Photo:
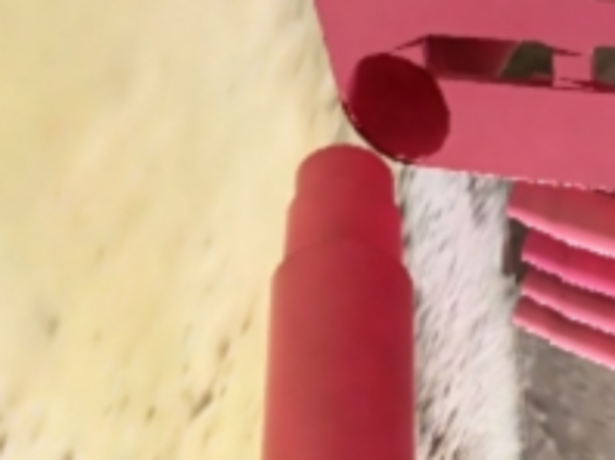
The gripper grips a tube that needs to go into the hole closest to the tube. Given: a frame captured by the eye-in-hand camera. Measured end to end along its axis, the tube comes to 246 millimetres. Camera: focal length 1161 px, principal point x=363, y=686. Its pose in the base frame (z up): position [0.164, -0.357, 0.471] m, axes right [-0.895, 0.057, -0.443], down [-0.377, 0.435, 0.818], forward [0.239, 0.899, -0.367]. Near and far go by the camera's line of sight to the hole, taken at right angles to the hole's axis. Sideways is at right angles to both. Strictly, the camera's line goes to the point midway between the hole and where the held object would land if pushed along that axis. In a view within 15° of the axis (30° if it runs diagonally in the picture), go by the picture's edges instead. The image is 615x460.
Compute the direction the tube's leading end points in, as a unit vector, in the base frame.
[0.43, -0.05, -0.90]
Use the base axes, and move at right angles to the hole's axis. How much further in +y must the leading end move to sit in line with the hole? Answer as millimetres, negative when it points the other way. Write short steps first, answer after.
Move right ≈ 0.1 mm, along [-0.86, 0.51, 0.00]
Move away from the camera ≈ -0.7 mm, along [0.51, 0.86, 0.00]
y: 0.1 × 0.51 + -0.7 × 0.86 = -0.6 mm
So: -0.6
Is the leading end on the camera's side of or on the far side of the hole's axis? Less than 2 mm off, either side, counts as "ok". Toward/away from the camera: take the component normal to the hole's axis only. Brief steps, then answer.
Leading end at x=344, y=184, hole at x=398, y=107
Gap along the axis ≈ 21.2 mm
Pushed straight in, it lands at x=396, y=109
Its miss has a component of 3.0 px away from the camera
Scale that way ≈ 4.11 px/mm
Offset = 3.0 / 4.11 = 0.7 mm
So: ok
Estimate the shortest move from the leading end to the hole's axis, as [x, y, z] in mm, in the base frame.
[-0.4, -0.6, 0.0]
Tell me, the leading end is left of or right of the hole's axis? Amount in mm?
Left, 0.1 mm
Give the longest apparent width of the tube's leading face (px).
100 px
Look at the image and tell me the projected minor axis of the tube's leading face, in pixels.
79 px
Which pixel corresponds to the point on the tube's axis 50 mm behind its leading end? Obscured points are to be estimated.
x=339, y=416
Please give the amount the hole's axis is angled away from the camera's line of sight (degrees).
45°
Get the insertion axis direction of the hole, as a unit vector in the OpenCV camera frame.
[0.44, -0.82, 0.37]
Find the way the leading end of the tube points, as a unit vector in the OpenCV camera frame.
[0.01, -0.92, 0.39]
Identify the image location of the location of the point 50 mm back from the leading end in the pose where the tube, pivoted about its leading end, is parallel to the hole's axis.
x=207, y=386
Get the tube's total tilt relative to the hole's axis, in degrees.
26°
